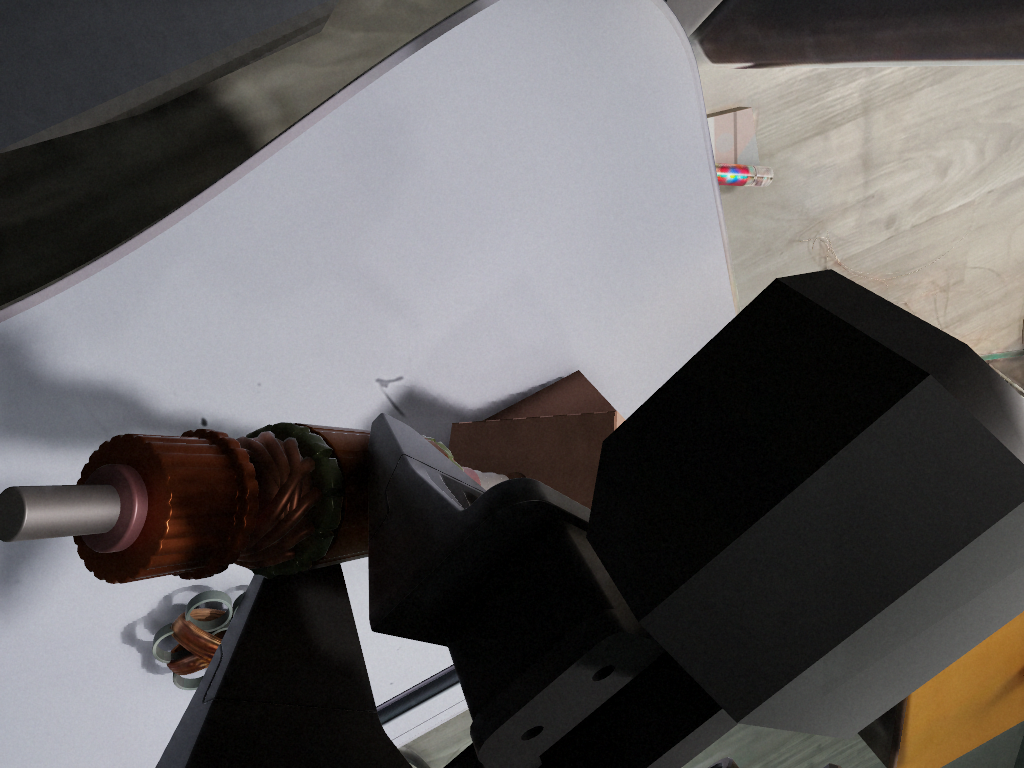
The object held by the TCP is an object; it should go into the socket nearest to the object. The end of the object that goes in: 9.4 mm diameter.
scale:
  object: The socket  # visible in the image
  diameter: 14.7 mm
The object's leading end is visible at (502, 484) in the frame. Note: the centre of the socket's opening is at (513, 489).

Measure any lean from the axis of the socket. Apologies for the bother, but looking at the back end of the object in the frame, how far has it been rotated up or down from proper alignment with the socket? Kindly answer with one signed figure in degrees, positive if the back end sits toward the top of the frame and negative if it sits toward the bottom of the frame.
-11°
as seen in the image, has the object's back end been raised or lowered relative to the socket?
it's been lowered.
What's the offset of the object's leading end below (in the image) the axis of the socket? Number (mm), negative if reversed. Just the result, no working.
0.3
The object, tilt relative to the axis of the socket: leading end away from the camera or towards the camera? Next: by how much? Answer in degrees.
away, 11°
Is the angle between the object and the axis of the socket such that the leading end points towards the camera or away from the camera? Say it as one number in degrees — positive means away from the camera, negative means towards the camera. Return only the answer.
11
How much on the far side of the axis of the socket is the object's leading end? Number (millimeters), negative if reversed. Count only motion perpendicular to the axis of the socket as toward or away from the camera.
-2.8
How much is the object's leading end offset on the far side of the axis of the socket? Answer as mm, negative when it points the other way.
-2.8
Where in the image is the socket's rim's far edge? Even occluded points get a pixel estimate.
(500, 482)
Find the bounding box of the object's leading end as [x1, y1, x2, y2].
[493, 474, 511, 494]
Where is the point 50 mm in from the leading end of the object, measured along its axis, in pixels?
(439, 487)
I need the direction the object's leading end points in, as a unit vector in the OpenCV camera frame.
[0.38, 0.13, 0.91]
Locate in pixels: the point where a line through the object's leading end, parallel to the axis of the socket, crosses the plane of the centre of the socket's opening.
(518, 492)
